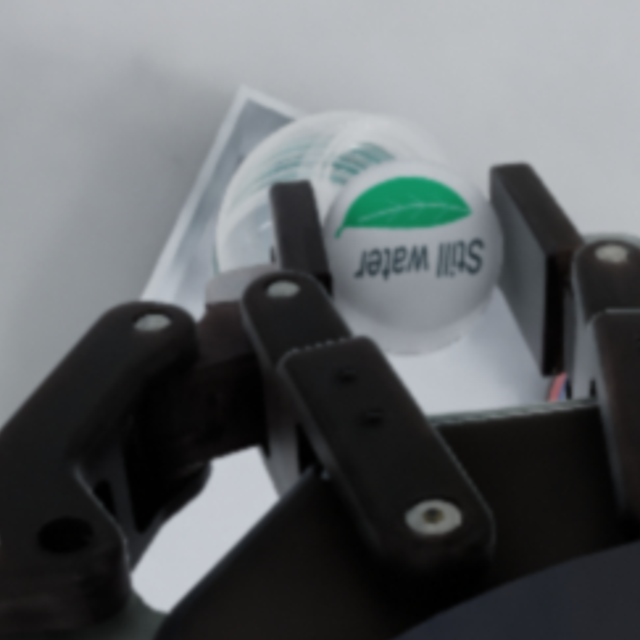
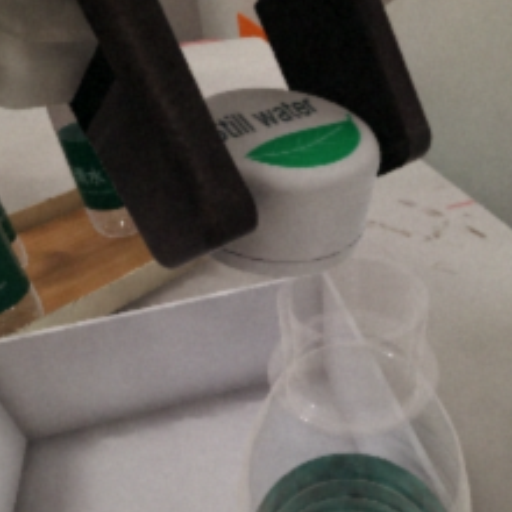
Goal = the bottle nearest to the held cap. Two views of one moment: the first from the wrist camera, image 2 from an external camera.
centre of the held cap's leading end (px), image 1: (405, 270)
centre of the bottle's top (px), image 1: (386, 179)
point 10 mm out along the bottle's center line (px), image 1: (395, 168)
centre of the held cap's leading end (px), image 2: (273, 216)
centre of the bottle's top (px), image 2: (352, 293)
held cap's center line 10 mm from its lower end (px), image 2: (278, 165)
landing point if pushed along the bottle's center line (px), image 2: (277, 255)
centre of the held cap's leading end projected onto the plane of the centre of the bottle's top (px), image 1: (397, 275)

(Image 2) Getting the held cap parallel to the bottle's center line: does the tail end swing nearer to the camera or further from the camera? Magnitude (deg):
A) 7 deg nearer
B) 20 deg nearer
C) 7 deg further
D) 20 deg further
C

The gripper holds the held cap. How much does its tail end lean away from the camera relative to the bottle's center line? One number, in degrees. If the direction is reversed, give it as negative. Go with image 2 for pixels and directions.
-7

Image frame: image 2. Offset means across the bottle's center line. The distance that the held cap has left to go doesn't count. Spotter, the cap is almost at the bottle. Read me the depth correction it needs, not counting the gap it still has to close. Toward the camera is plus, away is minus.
+13.4 mm

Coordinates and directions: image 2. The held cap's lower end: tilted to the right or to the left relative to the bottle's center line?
left

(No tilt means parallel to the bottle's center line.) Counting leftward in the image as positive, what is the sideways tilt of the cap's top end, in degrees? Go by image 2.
-11°

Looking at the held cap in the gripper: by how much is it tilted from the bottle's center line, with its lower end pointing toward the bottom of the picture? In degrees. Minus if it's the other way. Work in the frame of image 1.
12

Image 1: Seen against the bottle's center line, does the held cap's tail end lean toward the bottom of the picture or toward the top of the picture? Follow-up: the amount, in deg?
up, 12 deg
